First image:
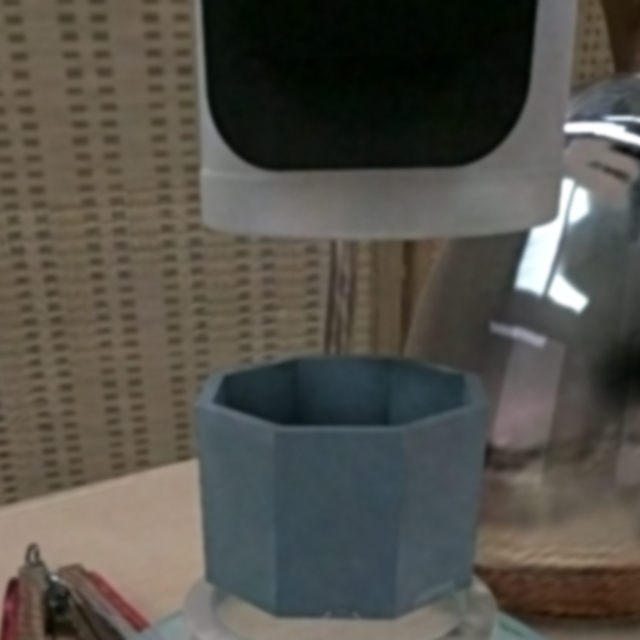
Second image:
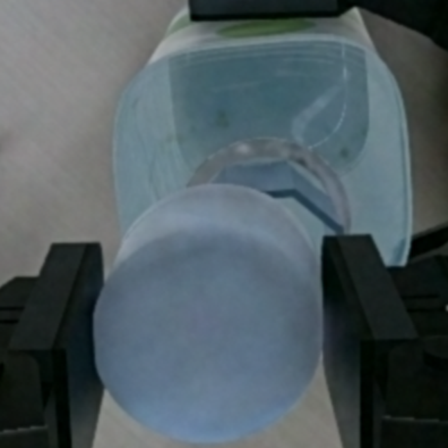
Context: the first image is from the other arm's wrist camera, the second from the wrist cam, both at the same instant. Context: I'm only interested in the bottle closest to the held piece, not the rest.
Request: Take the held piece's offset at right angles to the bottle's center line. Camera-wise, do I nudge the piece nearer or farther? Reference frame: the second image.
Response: farther

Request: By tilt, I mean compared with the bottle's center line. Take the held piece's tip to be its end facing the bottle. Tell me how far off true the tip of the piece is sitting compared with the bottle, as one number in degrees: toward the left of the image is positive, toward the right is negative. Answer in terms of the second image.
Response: -2°

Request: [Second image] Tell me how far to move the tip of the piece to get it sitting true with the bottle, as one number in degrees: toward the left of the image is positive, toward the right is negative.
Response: 2°

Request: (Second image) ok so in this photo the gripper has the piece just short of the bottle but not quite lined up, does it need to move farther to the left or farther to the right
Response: farther to the right

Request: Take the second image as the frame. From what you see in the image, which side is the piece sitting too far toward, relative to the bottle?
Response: The left

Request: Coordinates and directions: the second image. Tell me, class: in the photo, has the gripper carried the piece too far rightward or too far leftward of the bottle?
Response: It has carried it too far leftward.
